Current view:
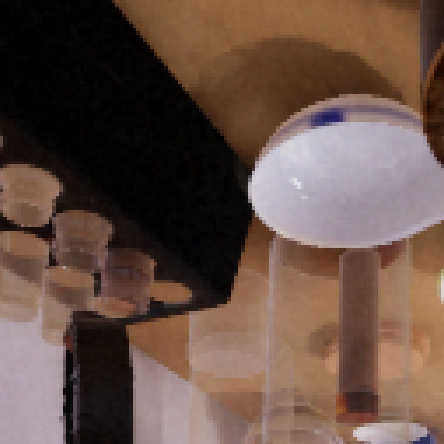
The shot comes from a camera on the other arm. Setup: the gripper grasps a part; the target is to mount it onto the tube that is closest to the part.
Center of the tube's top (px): (124, 306)
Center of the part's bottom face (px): (96, 325)
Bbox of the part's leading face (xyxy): [69, 309, 123, 340]
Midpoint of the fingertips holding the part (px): (93, 329)
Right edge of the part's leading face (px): (123, 334)
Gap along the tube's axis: 13.6 mm
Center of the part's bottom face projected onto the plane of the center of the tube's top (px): (98, 303)
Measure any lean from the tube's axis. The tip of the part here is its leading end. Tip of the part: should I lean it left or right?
Left.
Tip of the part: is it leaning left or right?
Right.
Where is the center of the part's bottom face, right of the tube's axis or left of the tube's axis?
Left
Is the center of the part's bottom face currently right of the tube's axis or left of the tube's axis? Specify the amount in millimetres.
14.2 mm left
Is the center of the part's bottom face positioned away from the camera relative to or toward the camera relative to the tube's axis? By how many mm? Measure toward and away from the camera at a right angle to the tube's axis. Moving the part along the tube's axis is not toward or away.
Hard to tell from this view: somewhere between 3.0 mm toward and 15.0 mm away. I'd look again from closer, or from another side.
